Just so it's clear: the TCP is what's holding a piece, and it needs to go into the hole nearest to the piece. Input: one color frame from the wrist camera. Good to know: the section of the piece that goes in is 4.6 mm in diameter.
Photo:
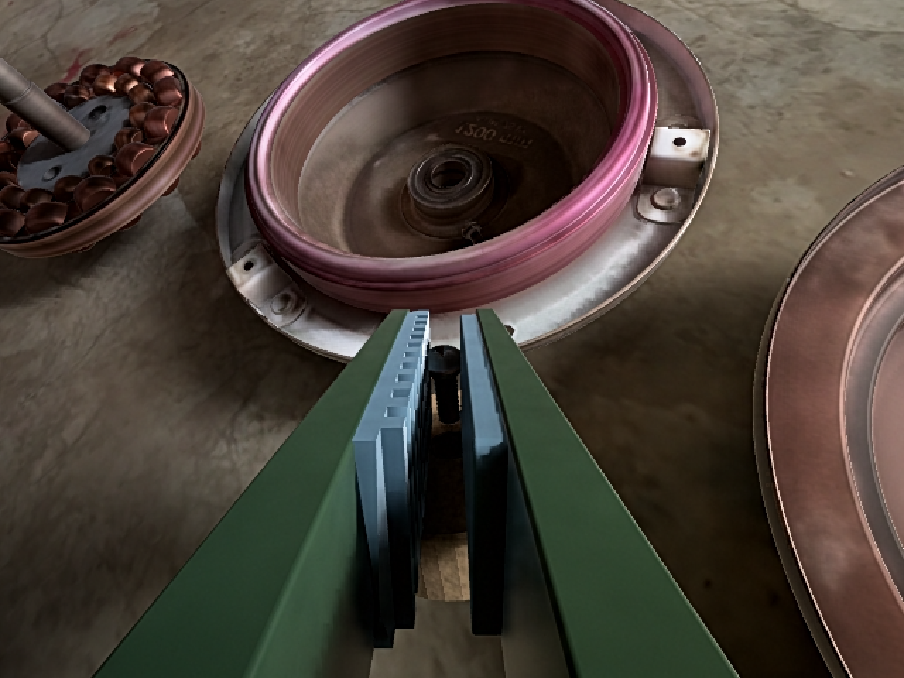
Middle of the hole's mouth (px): (451, 444)
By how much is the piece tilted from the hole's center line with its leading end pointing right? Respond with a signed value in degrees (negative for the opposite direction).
-2
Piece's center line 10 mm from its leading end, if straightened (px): (443, 375)
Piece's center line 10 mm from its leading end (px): (445, 377)
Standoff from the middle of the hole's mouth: 2.8 mm
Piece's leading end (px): (449, 418)
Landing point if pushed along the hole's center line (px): (451, 430)
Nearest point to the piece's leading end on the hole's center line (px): (450, 432)
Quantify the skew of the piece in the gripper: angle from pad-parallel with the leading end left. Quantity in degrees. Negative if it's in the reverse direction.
-4
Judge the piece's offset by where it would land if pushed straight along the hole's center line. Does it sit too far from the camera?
Yes.
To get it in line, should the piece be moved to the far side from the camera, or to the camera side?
To the camera side, 4.7 mm.
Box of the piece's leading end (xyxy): [438, 412, 460, 426]
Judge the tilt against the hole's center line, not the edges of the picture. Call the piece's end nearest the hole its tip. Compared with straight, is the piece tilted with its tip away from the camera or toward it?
It's tilted with its tip away from the camera.
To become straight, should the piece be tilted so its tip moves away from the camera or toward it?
It should be tilted so its tip moves toward the camera.
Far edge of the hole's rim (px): (450, 432)
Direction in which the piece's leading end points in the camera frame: [0.09, 0.90, 0.44]
